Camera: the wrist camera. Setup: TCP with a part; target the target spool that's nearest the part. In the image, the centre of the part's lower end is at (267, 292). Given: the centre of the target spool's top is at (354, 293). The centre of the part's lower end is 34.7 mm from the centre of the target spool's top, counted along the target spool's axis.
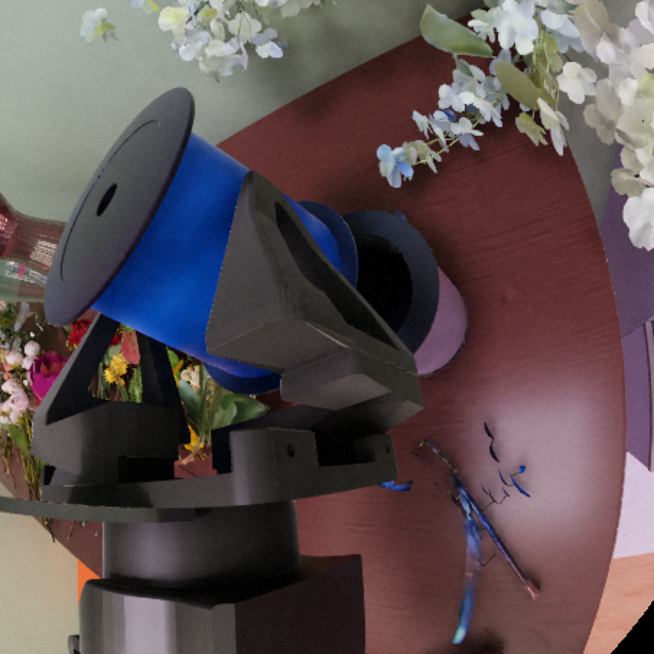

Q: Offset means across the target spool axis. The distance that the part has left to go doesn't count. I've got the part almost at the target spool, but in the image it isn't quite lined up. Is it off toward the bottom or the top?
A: bottom
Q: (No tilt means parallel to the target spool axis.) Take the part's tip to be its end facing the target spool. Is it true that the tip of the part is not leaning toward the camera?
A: No
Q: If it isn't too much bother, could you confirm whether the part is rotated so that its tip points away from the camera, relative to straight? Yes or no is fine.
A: No
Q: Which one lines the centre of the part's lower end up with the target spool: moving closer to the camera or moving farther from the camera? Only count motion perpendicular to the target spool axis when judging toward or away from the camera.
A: Closer
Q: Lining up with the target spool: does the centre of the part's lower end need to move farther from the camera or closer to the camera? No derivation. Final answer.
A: Closer
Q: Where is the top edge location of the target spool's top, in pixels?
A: (382, 210)
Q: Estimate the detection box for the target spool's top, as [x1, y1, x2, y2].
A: [285, 210, 437, 382]
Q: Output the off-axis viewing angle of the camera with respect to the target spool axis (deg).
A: 30°
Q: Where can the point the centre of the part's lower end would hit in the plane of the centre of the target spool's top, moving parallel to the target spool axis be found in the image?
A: (308, 306)
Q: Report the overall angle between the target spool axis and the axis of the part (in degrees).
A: 12°
